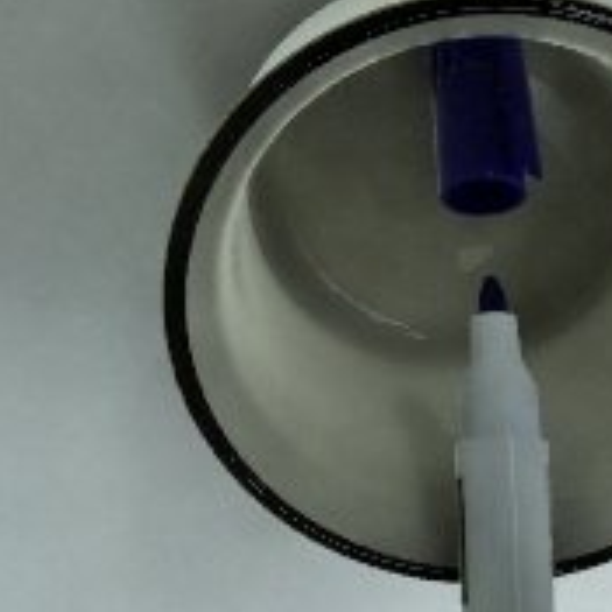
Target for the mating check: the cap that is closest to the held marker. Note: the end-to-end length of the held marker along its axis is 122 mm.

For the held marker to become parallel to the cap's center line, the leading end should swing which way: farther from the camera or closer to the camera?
Farther

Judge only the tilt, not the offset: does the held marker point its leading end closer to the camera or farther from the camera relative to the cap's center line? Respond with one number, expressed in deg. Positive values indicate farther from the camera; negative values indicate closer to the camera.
-6.5

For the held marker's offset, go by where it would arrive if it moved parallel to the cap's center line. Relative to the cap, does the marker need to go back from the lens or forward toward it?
Back from the lens, 7.8 mm.

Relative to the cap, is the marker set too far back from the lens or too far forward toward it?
Too far forward toward the lens, 7.8 mm.
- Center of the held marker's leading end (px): [490, 275]
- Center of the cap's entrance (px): [483, 196]
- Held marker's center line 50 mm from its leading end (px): [506, 577]
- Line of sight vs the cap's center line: 60.3°
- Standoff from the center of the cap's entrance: 19.7 mm
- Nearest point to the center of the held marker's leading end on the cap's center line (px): [492, 294]
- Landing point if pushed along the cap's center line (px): [481, 175]
